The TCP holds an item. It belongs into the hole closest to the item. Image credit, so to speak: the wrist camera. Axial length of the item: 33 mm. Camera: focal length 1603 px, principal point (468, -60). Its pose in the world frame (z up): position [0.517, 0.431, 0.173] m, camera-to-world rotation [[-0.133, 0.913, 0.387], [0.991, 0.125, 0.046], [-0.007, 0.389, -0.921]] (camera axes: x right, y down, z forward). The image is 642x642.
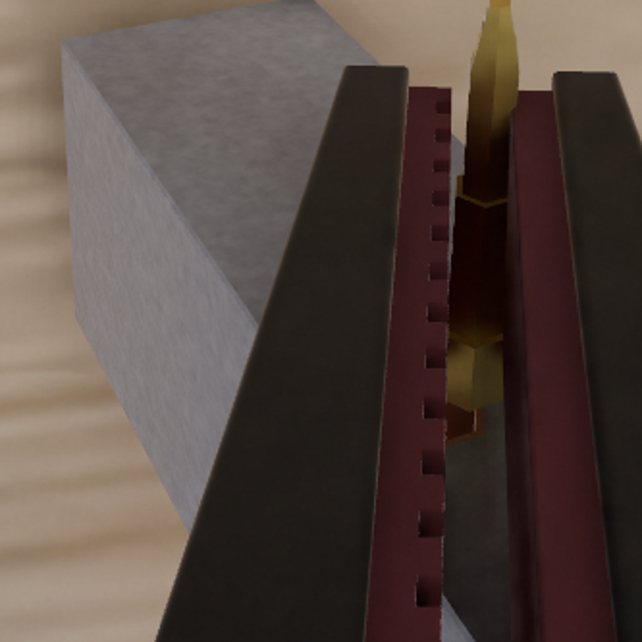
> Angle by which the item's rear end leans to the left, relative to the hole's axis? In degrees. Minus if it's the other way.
-1
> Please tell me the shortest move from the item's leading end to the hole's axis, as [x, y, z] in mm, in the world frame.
[0.2, -2.6, 0.2]
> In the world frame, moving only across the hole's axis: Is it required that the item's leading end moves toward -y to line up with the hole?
Yes
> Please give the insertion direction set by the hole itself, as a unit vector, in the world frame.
[1.00, 0.08, 0.00]
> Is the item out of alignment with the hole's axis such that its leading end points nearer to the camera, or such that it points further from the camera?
Further
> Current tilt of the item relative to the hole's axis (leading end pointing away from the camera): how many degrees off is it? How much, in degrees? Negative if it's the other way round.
4
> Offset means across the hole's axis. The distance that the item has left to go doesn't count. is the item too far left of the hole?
no
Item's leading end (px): (470, 383)
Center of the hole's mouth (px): (434, 412)
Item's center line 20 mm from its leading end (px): (487, 164)
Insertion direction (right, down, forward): [-0.05, 0.92, 0.39]
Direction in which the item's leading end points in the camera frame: [-0.06, 0.89, 0.45]
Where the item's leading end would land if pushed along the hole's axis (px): (468, 412)
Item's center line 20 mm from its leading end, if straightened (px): (485, 154)
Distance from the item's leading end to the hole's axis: 2.6 mm
